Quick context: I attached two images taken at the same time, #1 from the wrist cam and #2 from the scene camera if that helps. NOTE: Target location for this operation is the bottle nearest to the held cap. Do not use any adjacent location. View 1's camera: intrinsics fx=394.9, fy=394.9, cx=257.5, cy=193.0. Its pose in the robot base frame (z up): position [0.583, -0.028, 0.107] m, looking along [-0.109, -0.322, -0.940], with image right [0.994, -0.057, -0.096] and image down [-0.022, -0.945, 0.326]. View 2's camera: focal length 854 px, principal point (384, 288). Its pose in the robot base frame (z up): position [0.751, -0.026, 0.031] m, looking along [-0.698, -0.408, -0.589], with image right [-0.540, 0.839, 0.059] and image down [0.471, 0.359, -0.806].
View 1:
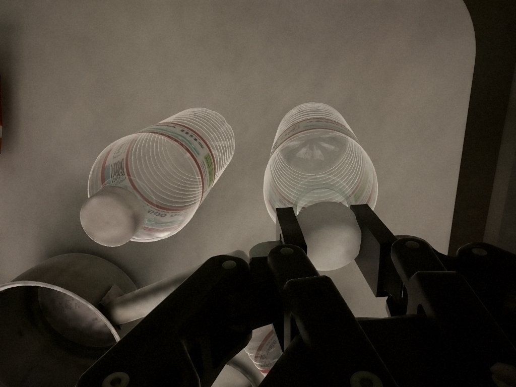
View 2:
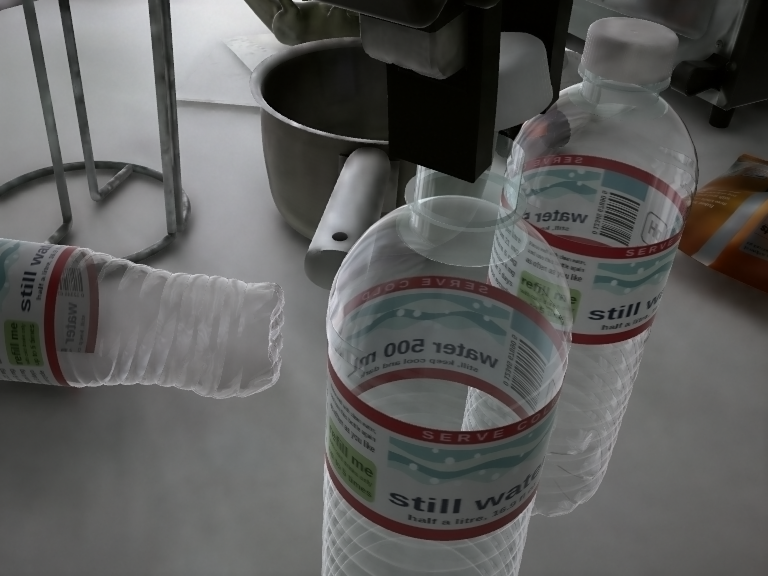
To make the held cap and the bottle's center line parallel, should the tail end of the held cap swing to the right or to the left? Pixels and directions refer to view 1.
Left

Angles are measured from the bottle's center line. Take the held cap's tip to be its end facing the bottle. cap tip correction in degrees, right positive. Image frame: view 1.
6
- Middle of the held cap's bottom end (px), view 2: (488, 104)
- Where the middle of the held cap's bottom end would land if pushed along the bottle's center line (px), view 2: (475, 195)
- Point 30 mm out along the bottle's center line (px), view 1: (326, 241)
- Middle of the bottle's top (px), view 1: (322, 213)
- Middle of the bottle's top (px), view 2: (466, 194)

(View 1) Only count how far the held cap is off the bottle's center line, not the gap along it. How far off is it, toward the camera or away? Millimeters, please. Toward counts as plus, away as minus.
+2 mm

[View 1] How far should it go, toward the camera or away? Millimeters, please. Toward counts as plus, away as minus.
-2 mm
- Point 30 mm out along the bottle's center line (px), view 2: (482, 70)
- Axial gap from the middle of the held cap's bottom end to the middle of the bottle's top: 23 mm
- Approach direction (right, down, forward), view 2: [-0.06, 0.81, 0.59]
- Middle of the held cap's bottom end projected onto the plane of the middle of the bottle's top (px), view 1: (320, 209)

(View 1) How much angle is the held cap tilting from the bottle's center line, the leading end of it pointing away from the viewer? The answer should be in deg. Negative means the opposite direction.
-16
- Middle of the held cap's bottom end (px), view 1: (323, 228)
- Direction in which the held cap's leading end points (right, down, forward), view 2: [0.23, 0.80, 0.56]
